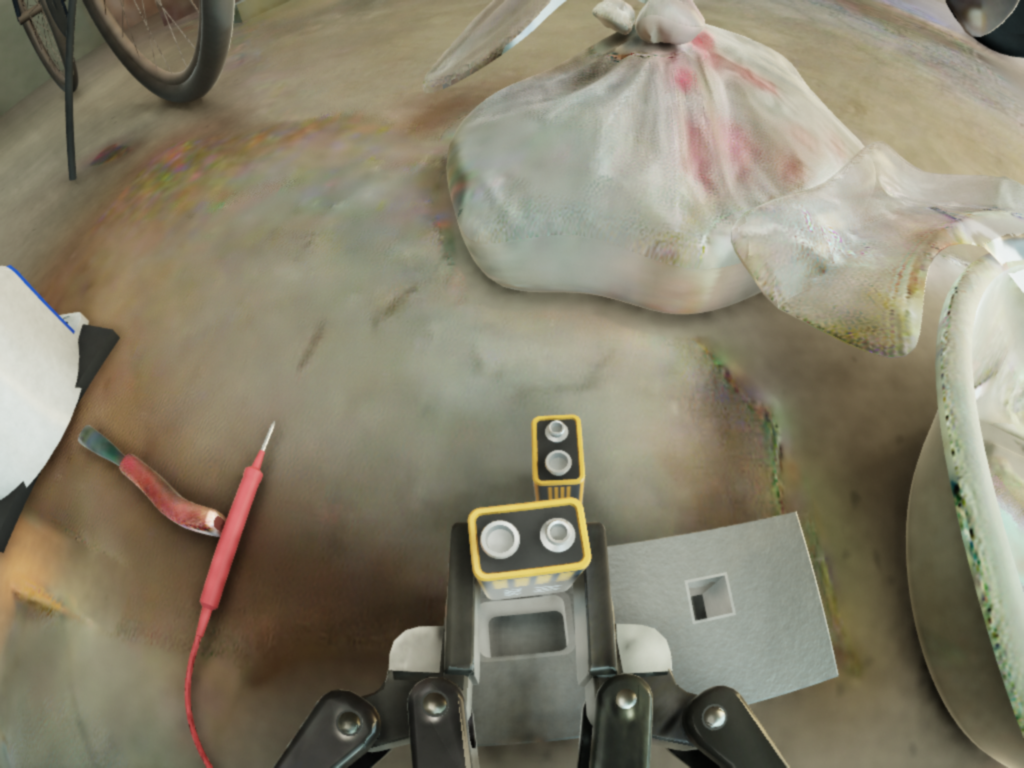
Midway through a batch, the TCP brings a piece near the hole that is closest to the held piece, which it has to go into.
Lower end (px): (525, 569)
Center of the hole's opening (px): (522, 626)
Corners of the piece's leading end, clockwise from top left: (479, 547), (564, 537), (572, 590), (485, 601)
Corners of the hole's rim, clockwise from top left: (476, 602), (563, 594), (569, 649), (479, 658)
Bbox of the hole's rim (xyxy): [476, 594, 569, 658]
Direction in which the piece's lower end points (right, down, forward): [0.01, 0.49, 0.87]
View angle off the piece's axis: 9°
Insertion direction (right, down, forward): [0.08, 0.57, 0.82]
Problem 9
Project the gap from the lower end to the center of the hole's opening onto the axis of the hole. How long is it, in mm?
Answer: Can't tell exactly from nearly end-on: about 0 to 11 mm. A look from the side would settle it.
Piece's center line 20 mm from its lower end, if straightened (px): (521, 550)
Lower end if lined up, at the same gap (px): (520, 623)
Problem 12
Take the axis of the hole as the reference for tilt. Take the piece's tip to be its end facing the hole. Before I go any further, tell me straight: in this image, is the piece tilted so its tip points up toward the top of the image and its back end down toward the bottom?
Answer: Yes
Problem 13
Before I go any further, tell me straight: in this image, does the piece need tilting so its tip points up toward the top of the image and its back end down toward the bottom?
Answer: No
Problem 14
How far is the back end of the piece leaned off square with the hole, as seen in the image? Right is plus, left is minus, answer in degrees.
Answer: 4°
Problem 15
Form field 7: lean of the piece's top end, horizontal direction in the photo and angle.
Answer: Right, 4°
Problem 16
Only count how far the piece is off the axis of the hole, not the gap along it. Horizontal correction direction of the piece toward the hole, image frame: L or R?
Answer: L
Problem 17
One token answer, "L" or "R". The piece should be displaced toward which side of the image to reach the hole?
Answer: L
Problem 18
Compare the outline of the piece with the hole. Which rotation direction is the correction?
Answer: Clockwise
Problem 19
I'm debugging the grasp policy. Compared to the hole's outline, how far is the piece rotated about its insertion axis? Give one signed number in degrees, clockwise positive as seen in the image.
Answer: -2°
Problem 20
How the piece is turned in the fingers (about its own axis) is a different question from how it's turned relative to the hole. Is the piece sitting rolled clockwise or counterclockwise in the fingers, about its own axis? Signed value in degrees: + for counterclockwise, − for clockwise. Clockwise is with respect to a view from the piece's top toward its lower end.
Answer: 7
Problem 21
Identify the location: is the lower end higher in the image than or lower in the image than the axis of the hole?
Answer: Higher
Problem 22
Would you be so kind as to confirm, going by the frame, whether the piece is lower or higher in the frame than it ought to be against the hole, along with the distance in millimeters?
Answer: Higher, 16.5 mm
